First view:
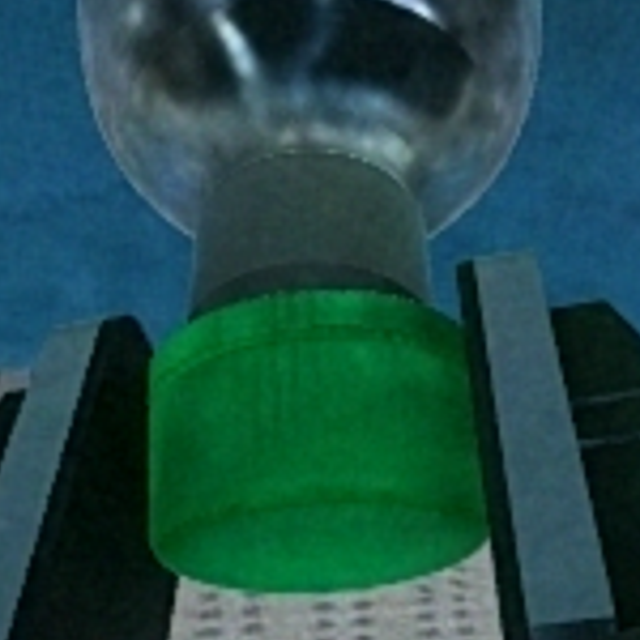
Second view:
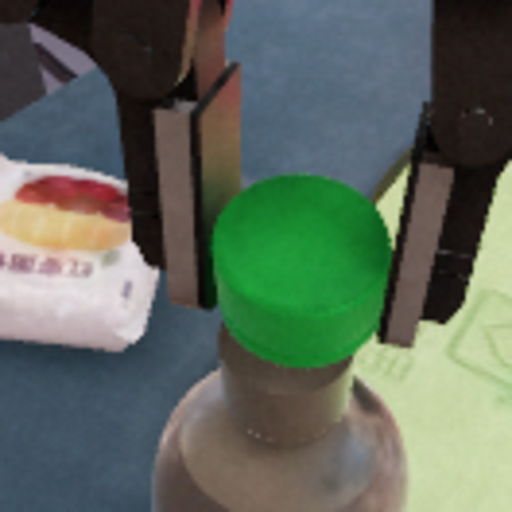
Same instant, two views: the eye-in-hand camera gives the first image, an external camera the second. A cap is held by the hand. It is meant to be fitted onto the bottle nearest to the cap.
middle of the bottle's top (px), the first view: [311, 346]
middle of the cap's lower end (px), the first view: [314, 368]
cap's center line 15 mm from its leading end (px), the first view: [323, 524]
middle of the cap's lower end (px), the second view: [304, 296]
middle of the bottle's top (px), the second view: [288, 339]
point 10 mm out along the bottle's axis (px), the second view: [289, 303]
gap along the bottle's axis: 6.9 mm
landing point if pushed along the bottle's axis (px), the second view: [302, 321]
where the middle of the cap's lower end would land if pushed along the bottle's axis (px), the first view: [314, 312]
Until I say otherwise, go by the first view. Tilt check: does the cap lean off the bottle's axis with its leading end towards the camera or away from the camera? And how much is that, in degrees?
towards, 10 deg
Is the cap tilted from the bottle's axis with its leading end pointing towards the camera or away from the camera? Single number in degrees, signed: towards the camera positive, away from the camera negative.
10
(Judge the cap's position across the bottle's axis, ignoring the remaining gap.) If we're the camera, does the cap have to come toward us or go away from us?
away from us
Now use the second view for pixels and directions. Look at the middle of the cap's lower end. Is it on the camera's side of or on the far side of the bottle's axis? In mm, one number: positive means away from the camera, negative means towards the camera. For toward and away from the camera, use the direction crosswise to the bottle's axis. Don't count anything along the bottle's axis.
4.8
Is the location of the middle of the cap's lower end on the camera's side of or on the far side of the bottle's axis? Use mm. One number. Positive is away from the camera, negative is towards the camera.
4.8
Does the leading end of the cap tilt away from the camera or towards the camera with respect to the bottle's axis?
away
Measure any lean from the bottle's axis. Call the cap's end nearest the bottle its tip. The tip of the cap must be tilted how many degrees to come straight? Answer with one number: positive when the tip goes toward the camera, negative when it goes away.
+11°
